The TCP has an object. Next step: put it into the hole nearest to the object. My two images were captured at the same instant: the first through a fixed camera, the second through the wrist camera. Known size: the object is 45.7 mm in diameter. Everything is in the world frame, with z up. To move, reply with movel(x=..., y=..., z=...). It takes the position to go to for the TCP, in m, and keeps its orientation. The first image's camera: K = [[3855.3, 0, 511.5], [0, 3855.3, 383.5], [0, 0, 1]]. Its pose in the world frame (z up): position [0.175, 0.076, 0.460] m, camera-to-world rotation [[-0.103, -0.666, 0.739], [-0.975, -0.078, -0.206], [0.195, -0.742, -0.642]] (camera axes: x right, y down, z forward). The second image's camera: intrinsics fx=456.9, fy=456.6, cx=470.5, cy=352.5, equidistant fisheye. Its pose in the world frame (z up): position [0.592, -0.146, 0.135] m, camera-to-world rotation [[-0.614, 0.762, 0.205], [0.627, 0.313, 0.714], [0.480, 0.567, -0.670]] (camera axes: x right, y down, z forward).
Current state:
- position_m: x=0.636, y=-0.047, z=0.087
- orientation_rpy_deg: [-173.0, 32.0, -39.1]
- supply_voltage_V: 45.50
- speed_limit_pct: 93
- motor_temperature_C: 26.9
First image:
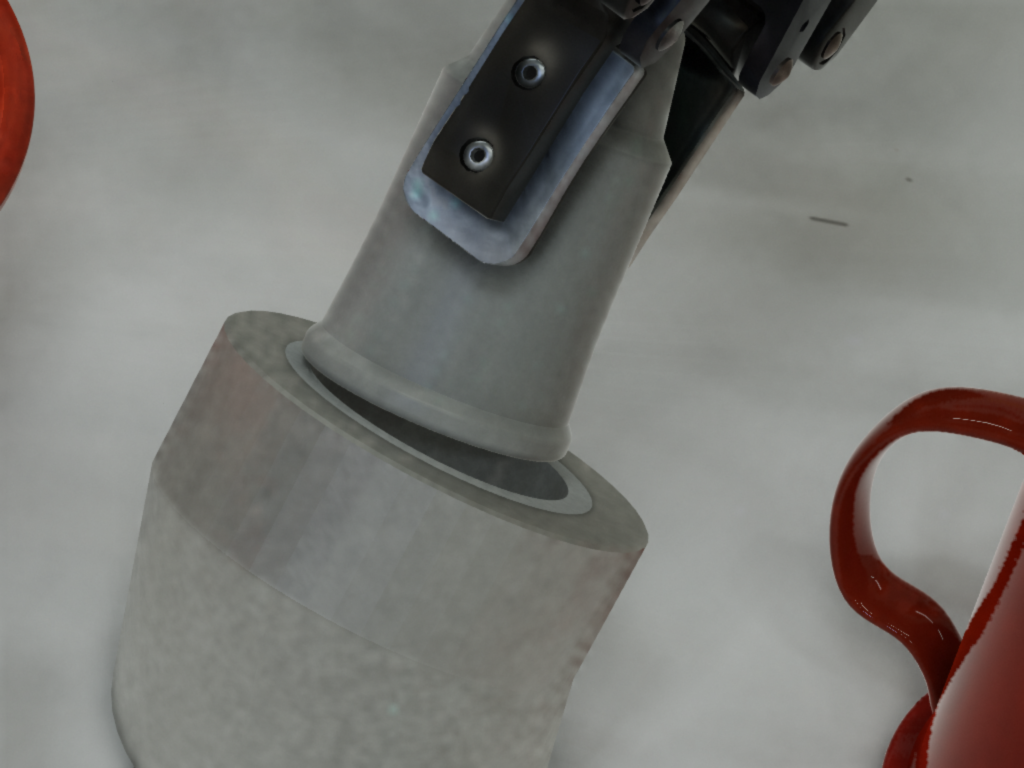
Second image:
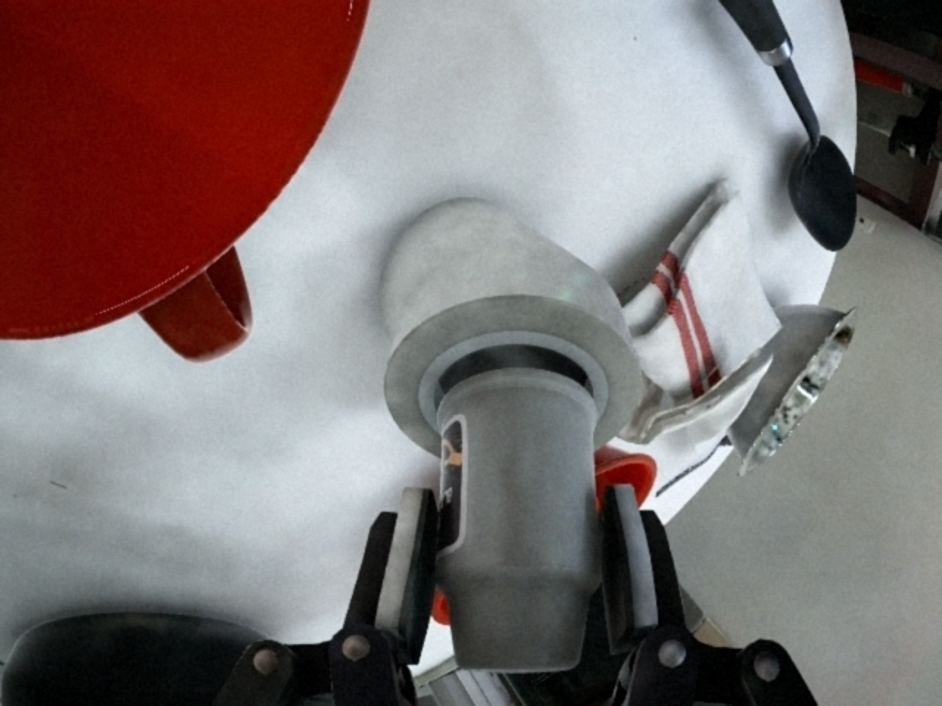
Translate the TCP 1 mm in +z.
movel(x=0.636, y=-0.047, z=0.088)
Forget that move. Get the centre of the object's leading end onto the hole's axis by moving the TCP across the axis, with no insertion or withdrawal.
movel(x=0.635, y=-0.049, z=0.087)
